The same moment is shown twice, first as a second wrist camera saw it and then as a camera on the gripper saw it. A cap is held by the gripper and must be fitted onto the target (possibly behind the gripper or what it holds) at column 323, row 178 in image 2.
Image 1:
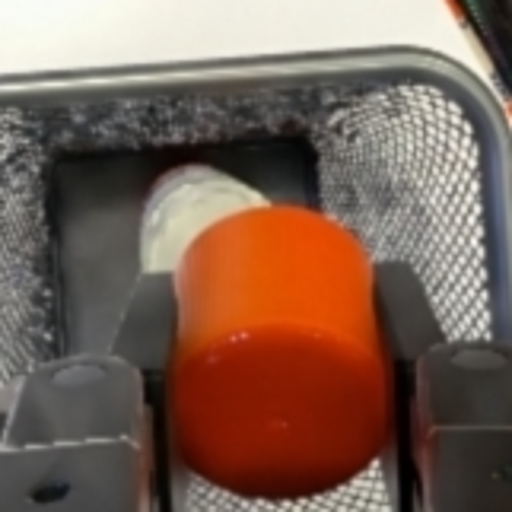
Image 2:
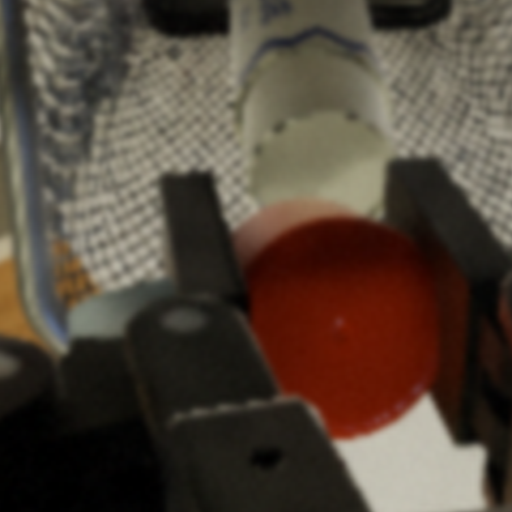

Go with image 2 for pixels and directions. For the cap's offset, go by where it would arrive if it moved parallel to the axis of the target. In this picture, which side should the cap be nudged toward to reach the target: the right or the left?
It should be nudged toward the right.
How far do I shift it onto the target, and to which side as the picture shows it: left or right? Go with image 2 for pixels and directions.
4.6 mm to the right
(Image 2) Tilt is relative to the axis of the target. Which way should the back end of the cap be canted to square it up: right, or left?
It should be canted left.
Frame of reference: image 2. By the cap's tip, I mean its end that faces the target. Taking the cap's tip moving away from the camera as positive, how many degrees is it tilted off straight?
26.6°
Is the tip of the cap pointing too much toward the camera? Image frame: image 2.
No
